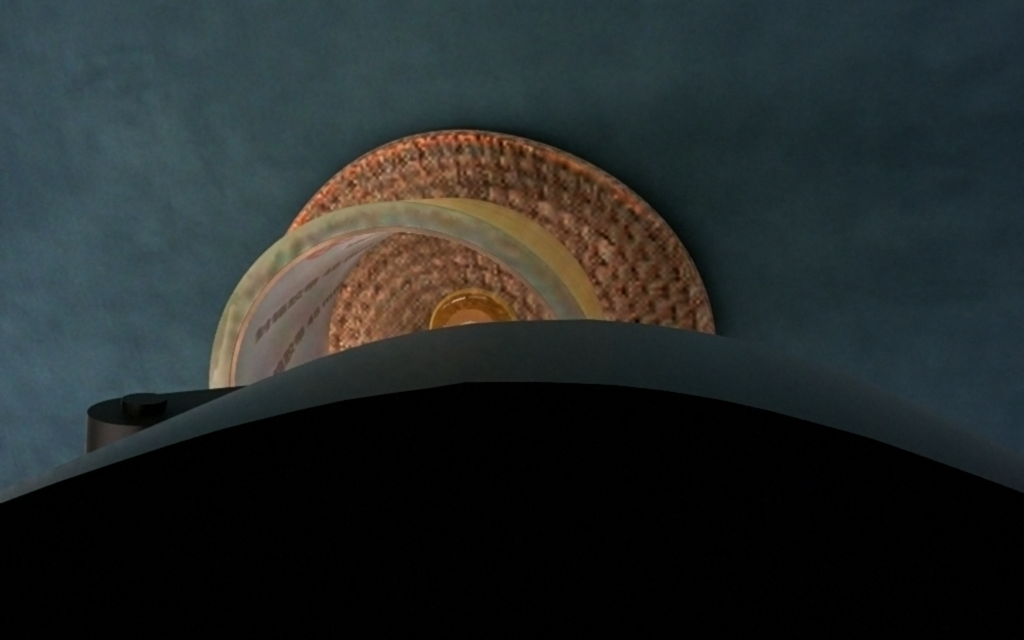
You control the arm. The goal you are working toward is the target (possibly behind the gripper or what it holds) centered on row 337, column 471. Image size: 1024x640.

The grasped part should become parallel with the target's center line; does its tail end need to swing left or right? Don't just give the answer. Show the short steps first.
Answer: Leading end at (454, 352)
10 mm back along its center line: (447, 361)
If it were straight, that would be at (444, 362)
The difference has a component of 2.8 px right
At about 3.43 px/mm, that's 2.8 / 3.43 = 0.8 mm
Its tail end leans asin(0.8 / 10) = 5° that way, so its leading end points left
Answer: left

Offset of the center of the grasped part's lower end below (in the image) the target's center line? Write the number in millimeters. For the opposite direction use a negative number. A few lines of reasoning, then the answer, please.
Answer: Leading end at (454, 352), target at (471, 337)
Gap along the axis ≈ 17.1 mm
Pushed straight on, it lands at (470, 337)
Its miss has a component of 0.1 px down in the image
Scale that way ≈ 3.03 px/mm
Offset = 0.1 / 3.03 = 0.0 mm
Answer: 0.0

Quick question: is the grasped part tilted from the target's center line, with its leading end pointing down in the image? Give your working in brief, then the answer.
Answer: Leading end at (454, 352)
10 mm back along its center line: (447, 361)
If it were straight, that would be at (444, 362)
The difference has a component of 1.3 px up in the image
At about 3.43 px/mm, that's 1.3 / 3.43 = 0.4 mm
Its tail end leans asin(0.4 / 10) = 2° that way, so its leading end points down in the image
Answer: yes
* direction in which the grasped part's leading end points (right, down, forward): [0.13, -0.20, 0.97]
